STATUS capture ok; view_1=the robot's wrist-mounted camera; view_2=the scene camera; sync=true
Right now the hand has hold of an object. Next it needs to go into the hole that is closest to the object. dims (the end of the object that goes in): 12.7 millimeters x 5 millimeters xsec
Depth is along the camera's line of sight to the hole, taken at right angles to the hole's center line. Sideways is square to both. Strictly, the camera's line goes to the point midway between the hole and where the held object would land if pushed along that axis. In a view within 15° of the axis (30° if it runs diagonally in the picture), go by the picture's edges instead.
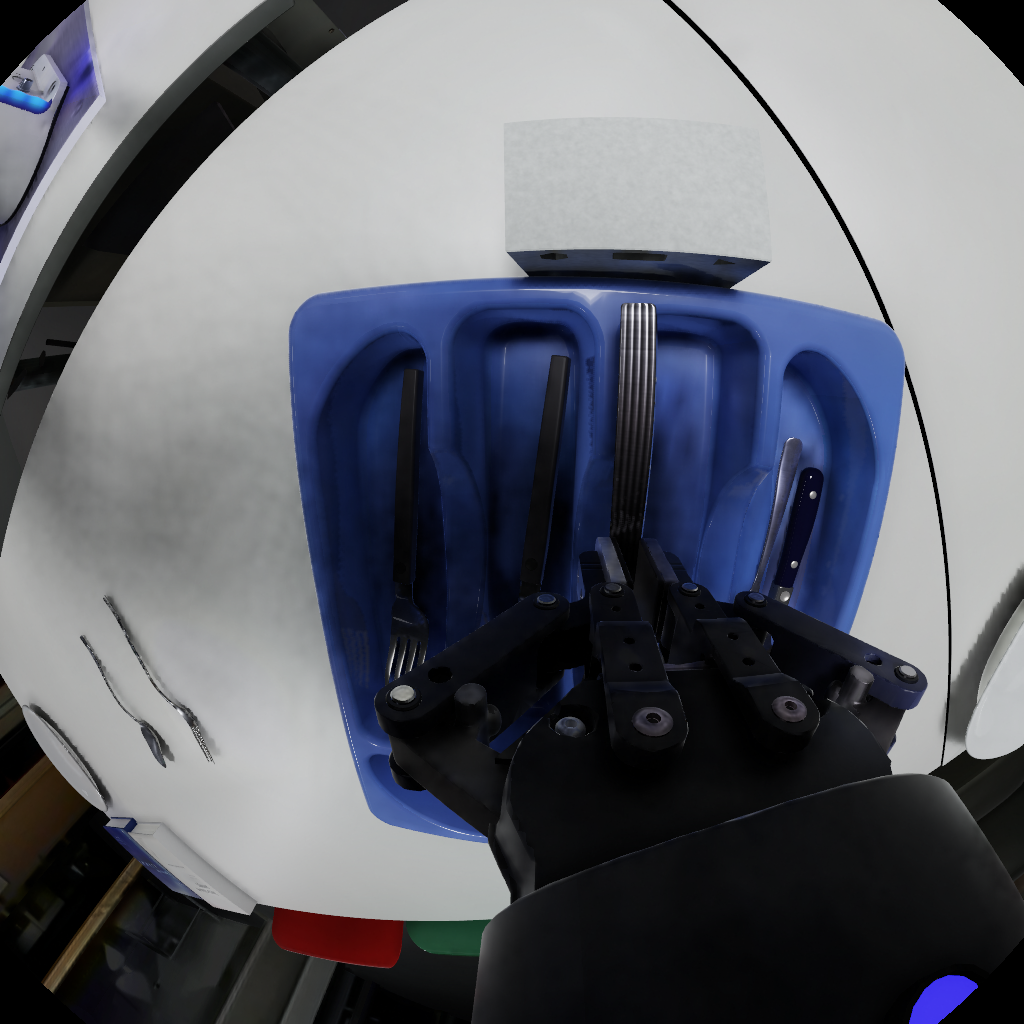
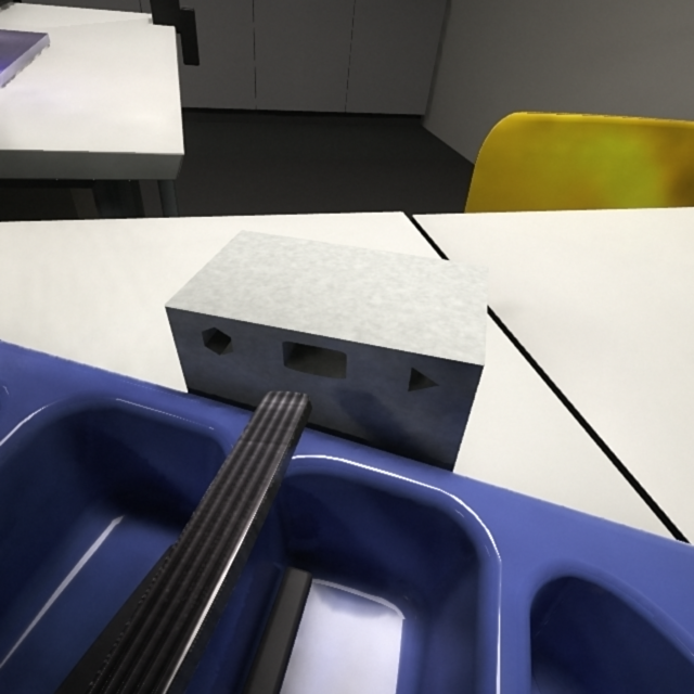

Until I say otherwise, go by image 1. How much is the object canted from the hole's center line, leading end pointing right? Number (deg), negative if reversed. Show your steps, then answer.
Leading end at (639, 303)
50 mm back along its center line: (633, 450)
If it were straight, that would be at (636, 451)
The difference has a component of 3.5 px left
At about 2.9 px/mm, that's 3.5 / 2.9 = 1.2 mm
Its rear end leans asin(1.2 / 50) = 1° that way, so its leading end points right
Answer: +1

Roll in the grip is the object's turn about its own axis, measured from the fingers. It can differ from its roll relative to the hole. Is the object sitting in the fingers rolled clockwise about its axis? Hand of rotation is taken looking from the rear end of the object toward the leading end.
no

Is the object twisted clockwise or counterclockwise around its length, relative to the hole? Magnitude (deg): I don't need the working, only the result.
counterclockwise, 11°

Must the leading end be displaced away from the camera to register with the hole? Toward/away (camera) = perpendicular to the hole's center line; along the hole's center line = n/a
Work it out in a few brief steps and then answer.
Image 1: leading end at (639, 303), hole at (639, 256)
Image 2: leading end at (290, 398), hole at (314, 360)
Let g be the gap along the axis, d the offset away from image 1's camera, and s the offset to the right in image 1
s ≈ -0.5 mm
In image 1 it looks 15.8 mm out along the axis: 0.97 g + 0.24 d = 15.8
In image 2 it looks 10.6 mm out along the axis: 0.7 g + 0.65 d - 0.29 s = 10.6
Solving: g = 16.8 mm, d = -2.0 mm
Answer: yes

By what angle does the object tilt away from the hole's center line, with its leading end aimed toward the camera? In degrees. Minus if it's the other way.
+1

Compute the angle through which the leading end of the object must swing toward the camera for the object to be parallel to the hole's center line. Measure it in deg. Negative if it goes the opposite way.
-1

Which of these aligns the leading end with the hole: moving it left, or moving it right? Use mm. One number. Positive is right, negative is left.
+0.5
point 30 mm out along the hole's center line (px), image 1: (640, 342)
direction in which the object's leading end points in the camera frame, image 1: [0.00, -0.95, -0.33]
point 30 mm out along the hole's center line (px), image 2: (272, 445)
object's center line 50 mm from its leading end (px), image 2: (176, 615)
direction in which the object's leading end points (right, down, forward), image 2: [0.28, -0.61, 0.74]
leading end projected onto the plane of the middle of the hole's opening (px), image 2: (312, 355)
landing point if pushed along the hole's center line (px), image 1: (638, 255)
